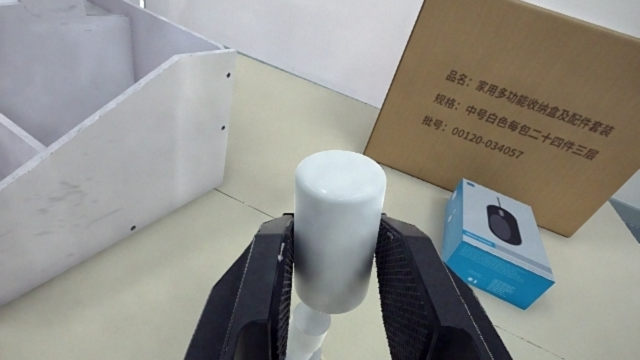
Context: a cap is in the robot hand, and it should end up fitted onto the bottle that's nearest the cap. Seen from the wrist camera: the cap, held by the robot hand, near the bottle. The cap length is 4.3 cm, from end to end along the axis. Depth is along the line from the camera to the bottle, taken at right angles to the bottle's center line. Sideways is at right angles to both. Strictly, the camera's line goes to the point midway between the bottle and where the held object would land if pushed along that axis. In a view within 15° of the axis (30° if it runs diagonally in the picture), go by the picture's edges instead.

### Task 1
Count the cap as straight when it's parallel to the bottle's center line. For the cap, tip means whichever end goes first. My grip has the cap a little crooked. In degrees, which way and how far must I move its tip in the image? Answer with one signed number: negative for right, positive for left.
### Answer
12°

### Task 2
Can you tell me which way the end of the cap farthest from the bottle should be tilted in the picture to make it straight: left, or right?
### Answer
Right

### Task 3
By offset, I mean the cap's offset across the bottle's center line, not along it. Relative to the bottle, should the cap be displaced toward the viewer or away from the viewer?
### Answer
Away from the viewer

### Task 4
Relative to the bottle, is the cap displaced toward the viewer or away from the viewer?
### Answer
Toward the viewer

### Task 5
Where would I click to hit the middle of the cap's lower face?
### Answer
(331, 281)

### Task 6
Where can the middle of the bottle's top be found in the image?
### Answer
(312, 315)

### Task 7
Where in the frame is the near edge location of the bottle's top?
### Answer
(305, 332)

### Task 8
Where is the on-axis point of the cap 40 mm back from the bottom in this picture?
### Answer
(340, 177)

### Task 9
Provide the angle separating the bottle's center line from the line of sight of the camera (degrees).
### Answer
34°

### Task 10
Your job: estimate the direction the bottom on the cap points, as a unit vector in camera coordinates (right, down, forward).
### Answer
[-0.04, 0.83, 0.55]

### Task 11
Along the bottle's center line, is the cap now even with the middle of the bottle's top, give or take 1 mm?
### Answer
No

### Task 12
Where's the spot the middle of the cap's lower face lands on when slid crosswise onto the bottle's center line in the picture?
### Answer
(329, 277)

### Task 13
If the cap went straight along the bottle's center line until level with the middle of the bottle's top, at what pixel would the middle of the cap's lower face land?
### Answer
(313, 320)
